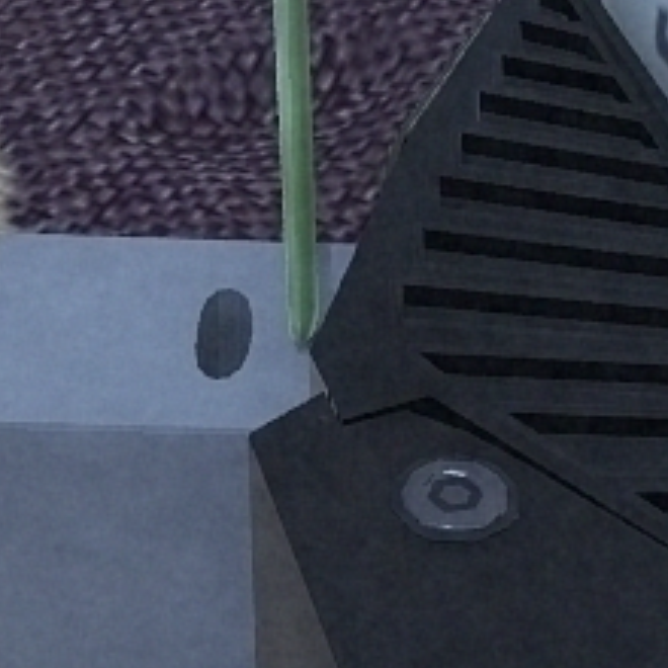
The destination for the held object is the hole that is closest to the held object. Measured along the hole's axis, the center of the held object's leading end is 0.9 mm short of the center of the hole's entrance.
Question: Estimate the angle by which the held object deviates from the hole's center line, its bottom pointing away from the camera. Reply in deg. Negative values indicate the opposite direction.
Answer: -11
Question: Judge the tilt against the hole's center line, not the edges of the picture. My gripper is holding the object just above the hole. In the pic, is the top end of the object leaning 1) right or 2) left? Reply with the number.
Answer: 2
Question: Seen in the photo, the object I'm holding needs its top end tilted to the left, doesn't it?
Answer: No
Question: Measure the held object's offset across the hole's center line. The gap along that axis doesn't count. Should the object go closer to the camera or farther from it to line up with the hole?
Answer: Closer
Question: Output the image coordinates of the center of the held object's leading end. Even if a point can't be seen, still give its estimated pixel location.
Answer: [303, 315]
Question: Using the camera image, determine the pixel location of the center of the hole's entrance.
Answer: [224, 332]
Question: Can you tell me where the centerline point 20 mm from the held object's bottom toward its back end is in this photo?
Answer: [295, 96]
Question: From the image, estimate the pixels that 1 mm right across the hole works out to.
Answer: 12.1
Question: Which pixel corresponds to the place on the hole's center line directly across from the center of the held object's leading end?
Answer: [224, 325]
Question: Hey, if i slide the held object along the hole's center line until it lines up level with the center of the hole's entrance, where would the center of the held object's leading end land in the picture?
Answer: [303, 323]
